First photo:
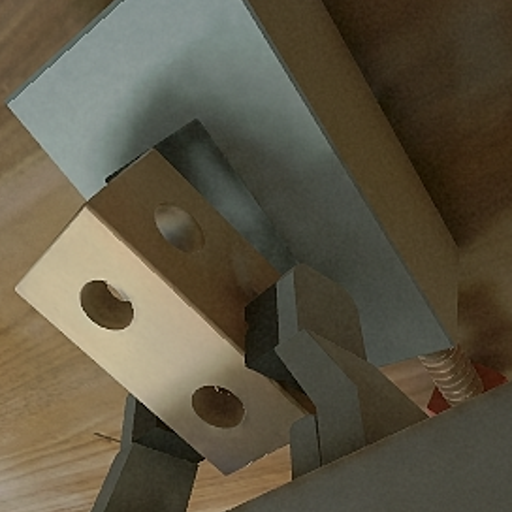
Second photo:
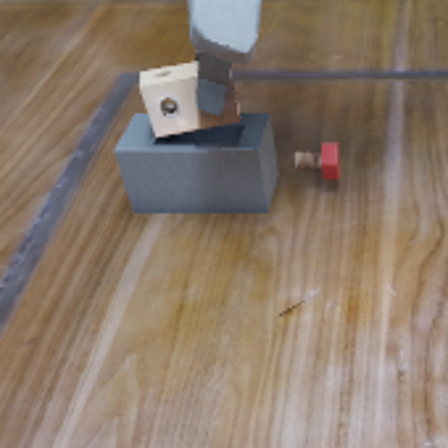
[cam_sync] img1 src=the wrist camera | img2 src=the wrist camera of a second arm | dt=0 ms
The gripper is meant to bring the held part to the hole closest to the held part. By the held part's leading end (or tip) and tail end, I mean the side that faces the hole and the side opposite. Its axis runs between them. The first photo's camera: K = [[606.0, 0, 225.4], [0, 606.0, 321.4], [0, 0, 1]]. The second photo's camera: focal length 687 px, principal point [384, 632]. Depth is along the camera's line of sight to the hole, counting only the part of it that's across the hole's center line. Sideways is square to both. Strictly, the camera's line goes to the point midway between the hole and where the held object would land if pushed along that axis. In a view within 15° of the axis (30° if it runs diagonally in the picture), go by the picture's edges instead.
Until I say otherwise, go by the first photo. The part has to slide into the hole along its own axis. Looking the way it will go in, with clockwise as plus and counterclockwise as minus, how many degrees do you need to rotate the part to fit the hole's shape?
+13°
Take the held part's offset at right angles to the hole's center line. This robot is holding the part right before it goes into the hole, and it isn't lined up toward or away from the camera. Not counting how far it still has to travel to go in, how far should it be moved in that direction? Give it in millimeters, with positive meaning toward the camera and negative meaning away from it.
+2.2 mm
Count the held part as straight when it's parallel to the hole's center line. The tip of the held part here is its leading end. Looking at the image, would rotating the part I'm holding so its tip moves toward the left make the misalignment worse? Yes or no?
No
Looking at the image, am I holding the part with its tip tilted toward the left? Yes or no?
No
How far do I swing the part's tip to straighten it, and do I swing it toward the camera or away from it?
4°, toward the camera
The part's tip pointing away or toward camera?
away
